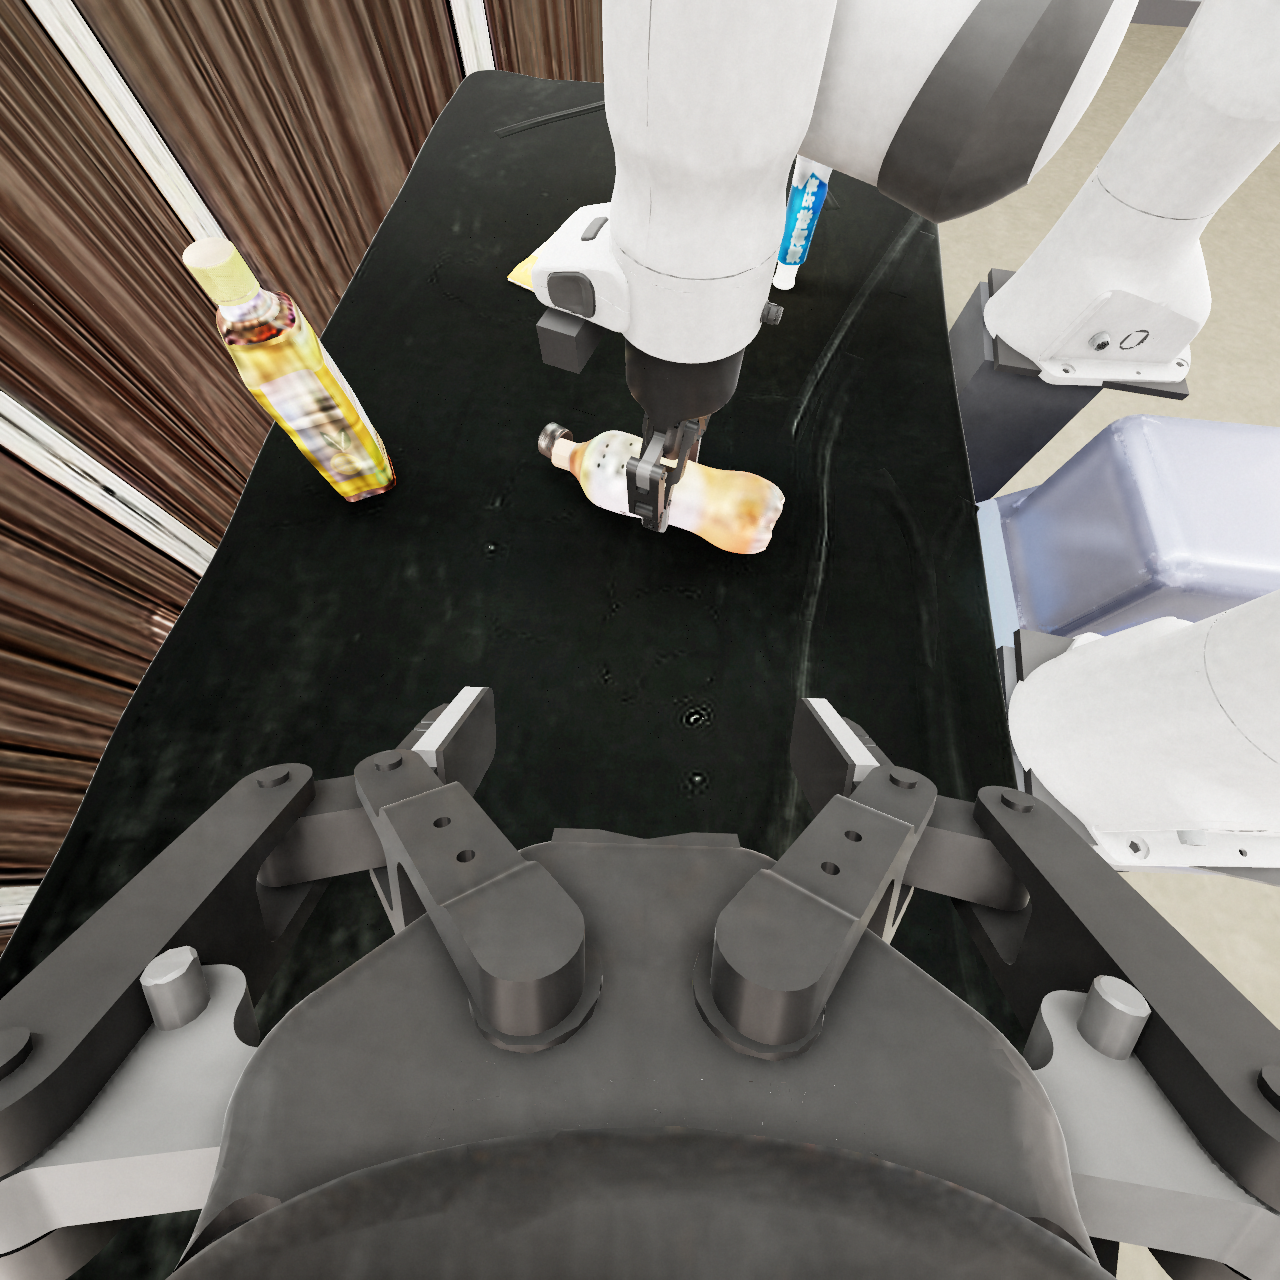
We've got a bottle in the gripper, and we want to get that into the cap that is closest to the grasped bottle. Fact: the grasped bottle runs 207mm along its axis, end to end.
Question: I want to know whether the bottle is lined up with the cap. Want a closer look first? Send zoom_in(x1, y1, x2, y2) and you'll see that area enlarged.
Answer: zoom_in(530, 400, 650, 520)
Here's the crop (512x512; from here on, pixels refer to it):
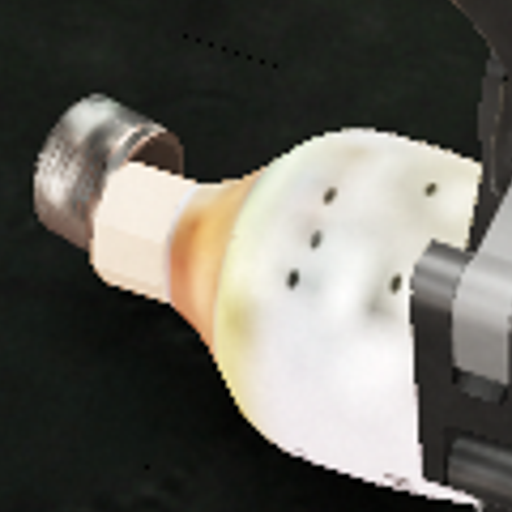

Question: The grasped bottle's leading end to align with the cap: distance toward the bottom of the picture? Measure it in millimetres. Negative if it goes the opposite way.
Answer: -6.7

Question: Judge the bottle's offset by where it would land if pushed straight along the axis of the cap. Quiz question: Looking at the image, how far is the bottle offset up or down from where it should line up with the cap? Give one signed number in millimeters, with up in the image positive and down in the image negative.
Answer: -6.7 mm

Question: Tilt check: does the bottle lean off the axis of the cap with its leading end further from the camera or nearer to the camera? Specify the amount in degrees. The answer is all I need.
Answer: 6° nearer

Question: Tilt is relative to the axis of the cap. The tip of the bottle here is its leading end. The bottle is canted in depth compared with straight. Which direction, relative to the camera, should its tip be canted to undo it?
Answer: Away from the camera

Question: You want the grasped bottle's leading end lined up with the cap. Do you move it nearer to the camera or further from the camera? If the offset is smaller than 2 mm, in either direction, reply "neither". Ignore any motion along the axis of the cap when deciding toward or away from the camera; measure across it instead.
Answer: further

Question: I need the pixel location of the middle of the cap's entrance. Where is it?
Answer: (143, 199)

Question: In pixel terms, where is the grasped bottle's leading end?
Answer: (118, 221)

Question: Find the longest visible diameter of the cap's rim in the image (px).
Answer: 123

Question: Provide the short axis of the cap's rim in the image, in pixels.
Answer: 58

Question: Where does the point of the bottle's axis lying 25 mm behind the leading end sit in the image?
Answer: (224, 258)

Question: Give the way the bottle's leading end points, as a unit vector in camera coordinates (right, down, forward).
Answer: [-0.92, -0.36, 0.13]

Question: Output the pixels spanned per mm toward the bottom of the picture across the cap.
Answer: 4.7

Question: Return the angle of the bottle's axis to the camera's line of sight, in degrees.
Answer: 67

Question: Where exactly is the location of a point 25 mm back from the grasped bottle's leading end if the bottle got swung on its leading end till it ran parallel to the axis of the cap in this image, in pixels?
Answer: (212, 274)

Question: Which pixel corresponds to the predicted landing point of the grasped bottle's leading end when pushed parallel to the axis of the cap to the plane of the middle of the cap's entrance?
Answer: (100, 211)

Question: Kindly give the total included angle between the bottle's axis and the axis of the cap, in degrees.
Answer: 11

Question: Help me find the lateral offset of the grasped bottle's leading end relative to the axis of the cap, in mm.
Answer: 16.3
